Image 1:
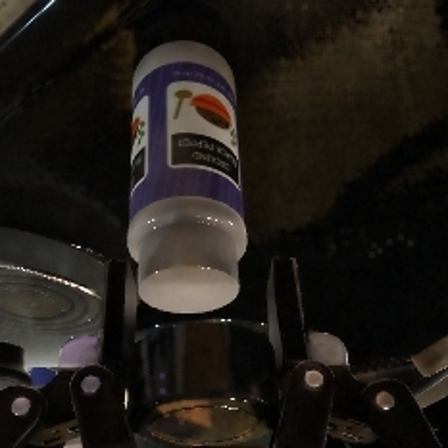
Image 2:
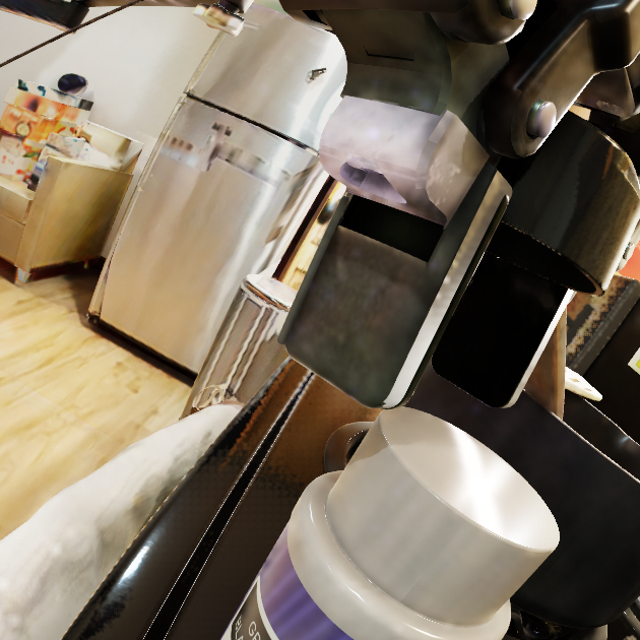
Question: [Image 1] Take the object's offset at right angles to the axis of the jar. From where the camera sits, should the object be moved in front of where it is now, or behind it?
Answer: behind
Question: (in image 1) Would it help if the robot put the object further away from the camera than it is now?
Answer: Yes
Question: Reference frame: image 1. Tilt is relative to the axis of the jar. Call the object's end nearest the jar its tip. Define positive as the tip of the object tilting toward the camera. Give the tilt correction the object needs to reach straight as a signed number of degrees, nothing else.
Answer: 8
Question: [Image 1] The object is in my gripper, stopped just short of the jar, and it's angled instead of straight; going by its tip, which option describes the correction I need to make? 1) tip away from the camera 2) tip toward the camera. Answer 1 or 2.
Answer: 2
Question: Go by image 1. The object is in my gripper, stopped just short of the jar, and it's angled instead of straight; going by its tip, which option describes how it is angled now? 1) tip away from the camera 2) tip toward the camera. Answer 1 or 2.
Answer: 1
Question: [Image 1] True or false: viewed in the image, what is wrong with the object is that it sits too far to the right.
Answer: True
